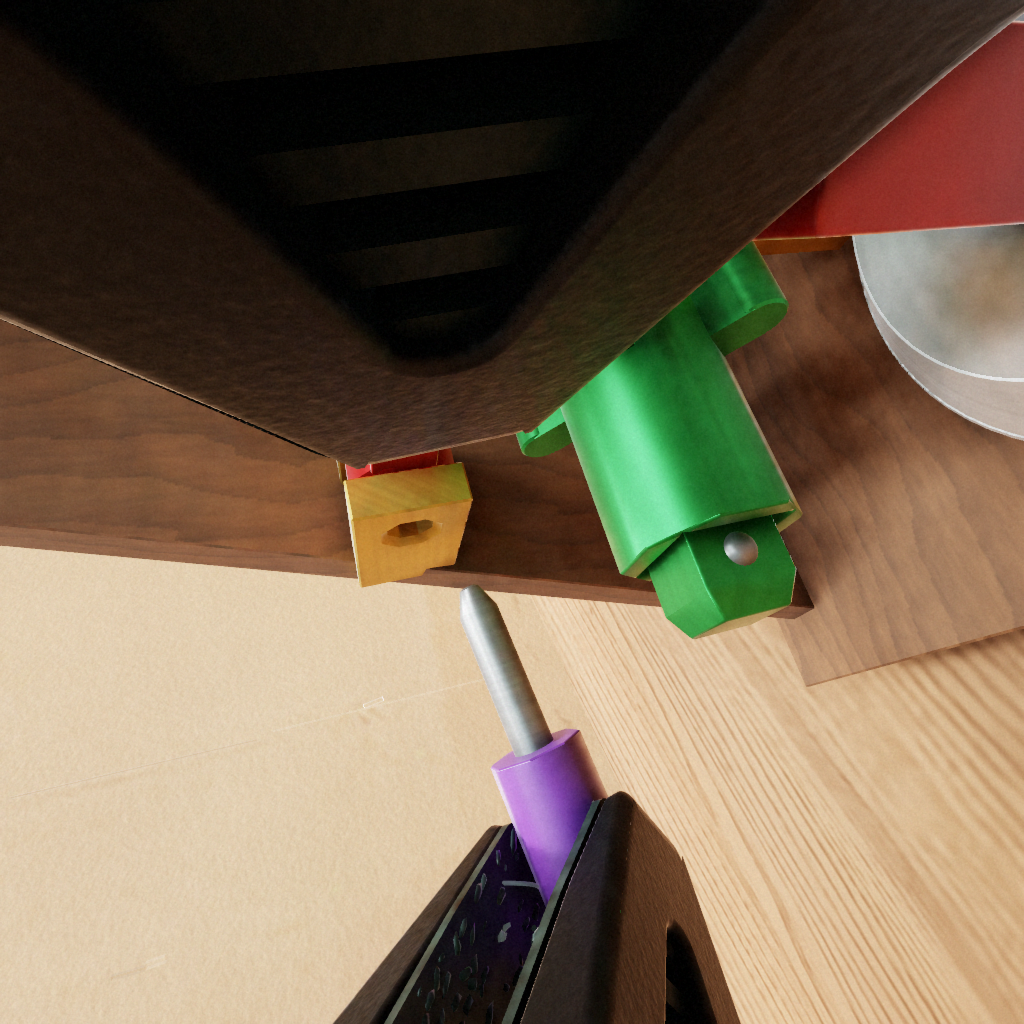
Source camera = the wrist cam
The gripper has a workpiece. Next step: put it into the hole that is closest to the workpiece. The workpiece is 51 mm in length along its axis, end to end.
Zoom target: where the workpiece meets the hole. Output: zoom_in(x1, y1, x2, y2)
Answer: zoom_in(280, 400, 640, 760)
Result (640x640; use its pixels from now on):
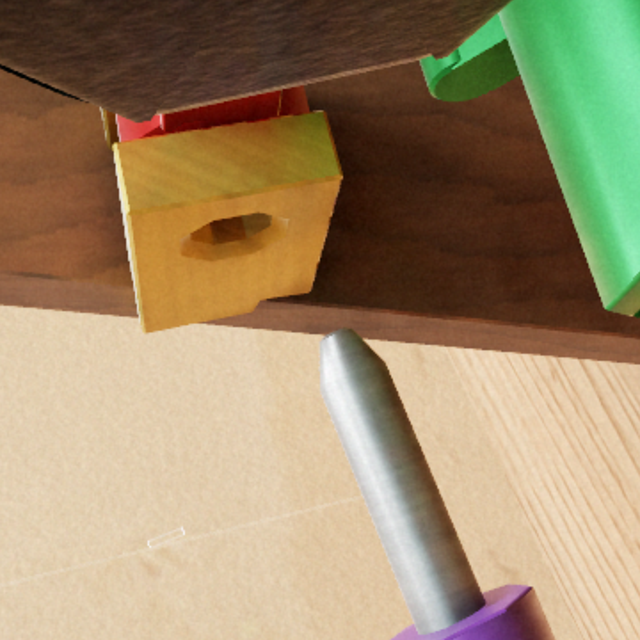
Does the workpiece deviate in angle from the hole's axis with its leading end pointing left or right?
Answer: Left
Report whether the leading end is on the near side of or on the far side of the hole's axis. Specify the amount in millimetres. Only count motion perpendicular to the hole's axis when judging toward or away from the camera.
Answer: 9 mm to the far side
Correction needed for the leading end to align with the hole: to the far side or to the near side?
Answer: Near side
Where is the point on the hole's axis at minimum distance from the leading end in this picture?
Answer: [253, 319]
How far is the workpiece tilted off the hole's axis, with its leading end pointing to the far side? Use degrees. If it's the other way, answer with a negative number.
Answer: -10
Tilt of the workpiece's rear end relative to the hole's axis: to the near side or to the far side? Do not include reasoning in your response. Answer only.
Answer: Far side
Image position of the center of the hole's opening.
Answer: [234, 237]
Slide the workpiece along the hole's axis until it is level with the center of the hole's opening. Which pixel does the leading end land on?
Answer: [315, 258]
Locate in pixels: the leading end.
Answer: [334, 332]
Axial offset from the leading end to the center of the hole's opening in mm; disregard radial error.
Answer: 7 mm
